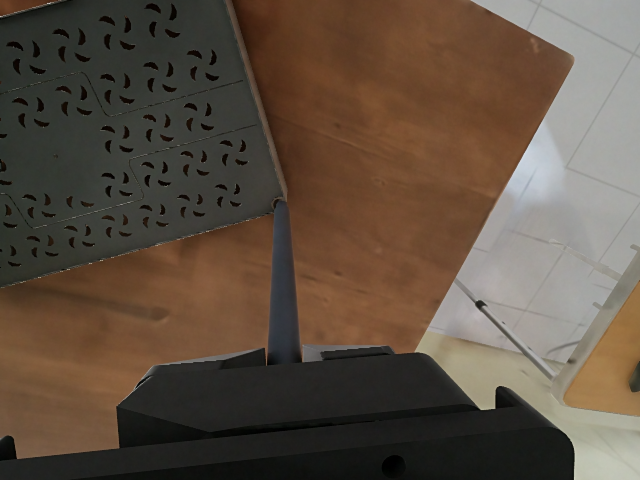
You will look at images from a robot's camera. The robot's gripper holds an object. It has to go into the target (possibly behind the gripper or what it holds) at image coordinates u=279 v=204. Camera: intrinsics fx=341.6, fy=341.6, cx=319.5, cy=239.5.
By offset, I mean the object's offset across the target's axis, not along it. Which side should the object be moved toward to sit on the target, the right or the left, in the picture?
left
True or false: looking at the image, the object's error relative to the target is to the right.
True
